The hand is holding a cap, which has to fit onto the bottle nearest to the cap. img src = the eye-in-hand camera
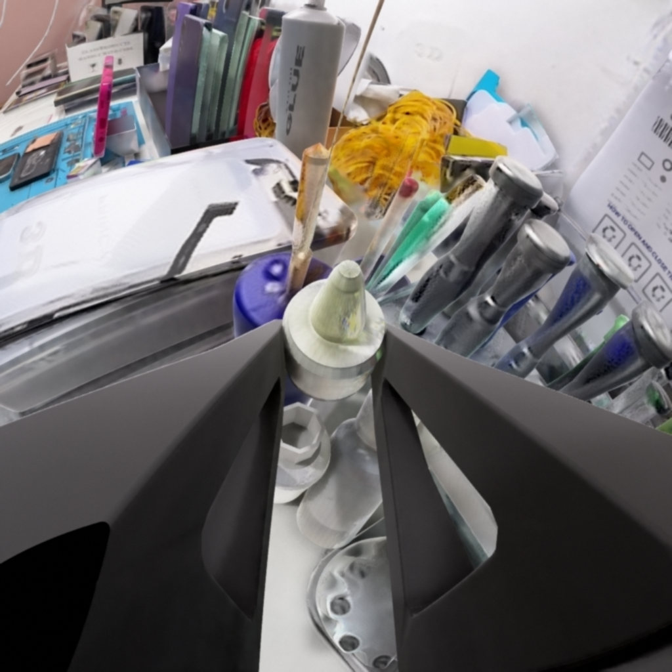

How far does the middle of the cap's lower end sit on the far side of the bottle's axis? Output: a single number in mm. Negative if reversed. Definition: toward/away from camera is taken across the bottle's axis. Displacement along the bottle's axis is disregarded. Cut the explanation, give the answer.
9
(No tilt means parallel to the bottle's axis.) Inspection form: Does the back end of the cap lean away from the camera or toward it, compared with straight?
The back end leans 8° toward the camera.
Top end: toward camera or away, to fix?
away
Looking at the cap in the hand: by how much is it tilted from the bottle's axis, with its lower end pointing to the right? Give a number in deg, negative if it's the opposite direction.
4
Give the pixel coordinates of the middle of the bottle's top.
(298, 427)
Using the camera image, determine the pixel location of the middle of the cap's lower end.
(327, 360)
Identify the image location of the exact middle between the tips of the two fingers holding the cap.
(330, 344)
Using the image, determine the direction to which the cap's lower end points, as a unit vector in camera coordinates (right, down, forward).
[-0.09, 0.44, 0.89]
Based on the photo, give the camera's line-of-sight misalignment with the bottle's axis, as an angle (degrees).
18°
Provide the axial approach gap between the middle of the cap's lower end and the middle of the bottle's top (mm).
33 mm
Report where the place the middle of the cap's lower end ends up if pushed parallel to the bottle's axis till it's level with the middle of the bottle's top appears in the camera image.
(308, 405)
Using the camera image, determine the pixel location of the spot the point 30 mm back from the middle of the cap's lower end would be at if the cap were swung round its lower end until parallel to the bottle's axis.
(357, 284)
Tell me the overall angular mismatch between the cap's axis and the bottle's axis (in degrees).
9°
